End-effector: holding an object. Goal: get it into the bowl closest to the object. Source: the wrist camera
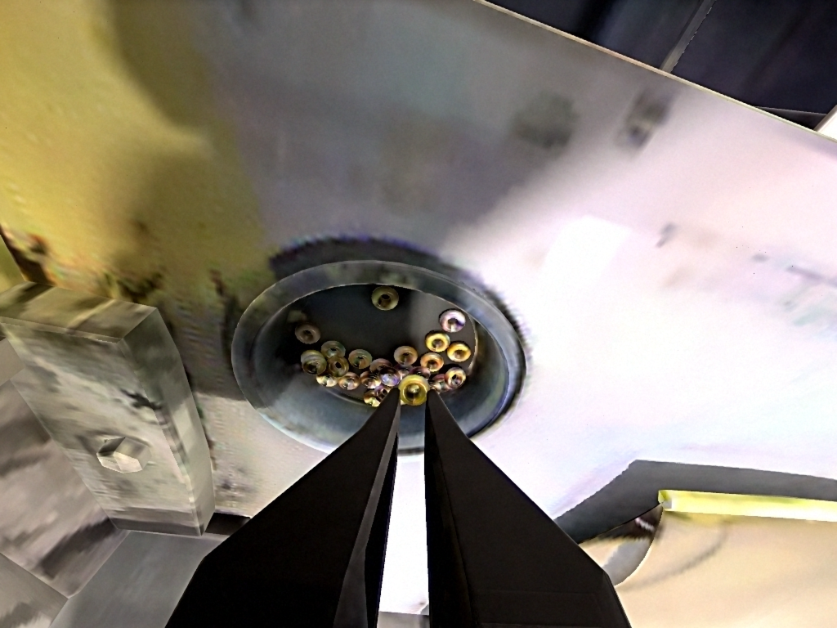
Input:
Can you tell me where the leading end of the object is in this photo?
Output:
(414, 387)
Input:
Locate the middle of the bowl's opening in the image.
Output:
(380, 391)
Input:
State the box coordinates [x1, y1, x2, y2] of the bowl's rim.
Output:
[249, 284, 507, 456]
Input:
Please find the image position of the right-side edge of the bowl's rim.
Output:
(504, 400)
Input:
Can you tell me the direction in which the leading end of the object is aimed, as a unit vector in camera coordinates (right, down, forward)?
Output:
[0.01, -0.24, 0.97]
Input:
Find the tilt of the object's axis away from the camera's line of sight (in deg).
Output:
27
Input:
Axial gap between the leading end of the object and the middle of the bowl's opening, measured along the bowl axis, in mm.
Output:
12 mm
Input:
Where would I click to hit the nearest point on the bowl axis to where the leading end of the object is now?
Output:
(377, 415)
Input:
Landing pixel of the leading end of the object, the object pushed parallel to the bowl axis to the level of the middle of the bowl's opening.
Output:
(414, 363)
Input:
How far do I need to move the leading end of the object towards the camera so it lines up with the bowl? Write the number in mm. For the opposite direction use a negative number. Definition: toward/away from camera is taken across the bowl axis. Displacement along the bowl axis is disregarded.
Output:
-18
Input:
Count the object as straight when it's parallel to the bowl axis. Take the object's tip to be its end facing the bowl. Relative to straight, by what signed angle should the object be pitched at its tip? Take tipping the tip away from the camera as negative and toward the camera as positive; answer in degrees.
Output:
+23°
